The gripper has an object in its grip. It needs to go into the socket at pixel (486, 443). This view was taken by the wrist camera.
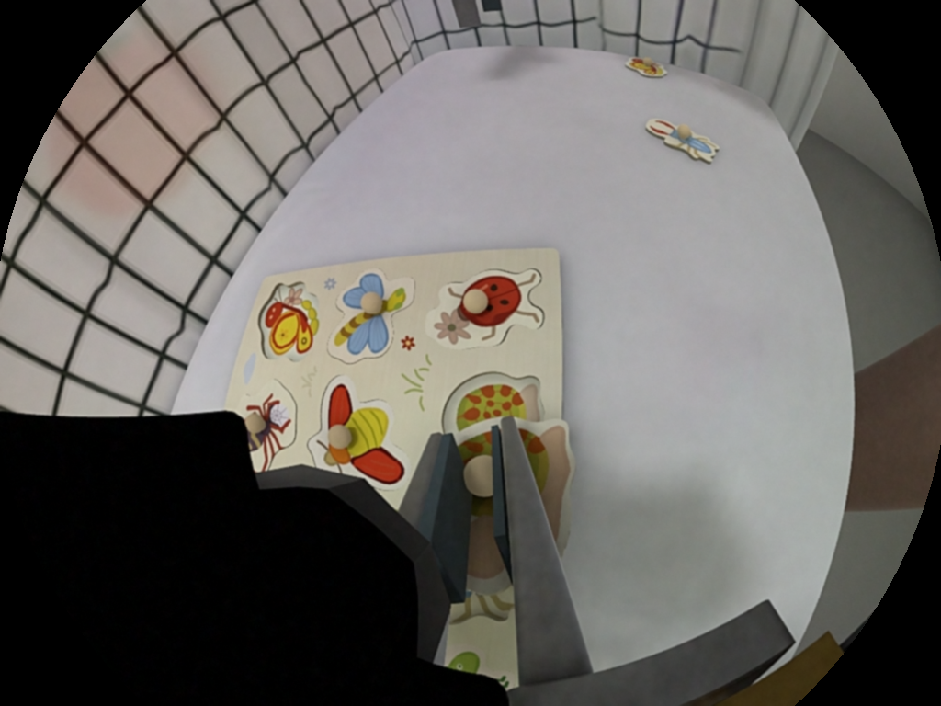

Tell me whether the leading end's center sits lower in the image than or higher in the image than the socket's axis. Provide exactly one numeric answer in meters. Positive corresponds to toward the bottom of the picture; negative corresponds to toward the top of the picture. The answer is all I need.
+0.026

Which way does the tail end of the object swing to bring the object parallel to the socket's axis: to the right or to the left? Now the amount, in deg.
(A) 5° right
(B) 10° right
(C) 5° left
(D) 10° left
A

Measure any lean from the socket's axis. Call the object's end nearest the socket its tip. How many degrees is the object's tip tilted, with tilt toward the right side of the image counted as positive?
5°

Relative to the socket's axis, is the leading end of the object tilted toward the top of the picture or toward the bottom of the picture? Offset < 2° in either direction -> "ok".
down

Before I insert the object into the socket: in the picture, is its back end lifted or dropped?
Lifted

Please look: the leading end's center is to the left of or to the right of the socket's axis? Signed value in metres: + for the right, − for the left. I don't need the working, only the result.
+0.008

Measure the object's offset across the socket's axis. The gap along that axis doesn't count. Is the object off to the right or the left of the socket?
It's off to the right.

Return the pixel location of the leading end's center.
[489, 509]

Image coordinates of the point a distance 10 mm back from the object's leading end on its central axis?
[482, 496]

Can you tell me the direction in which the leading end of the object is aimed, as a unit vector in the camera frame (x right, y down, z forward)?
[0.26, 0.74, 0.62]

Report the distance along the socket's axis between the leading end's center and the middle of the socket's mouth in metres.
Can't tell exactly when looking along the axis: roughly 0.043 to 0.059 m. A look from the side would help.

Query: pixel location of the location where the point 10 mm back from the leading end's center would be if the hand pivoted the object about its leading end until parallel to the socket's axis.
[484, 513]

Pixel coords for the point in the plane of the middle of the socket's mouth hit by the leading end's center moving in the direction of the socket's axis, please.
[505, 498]
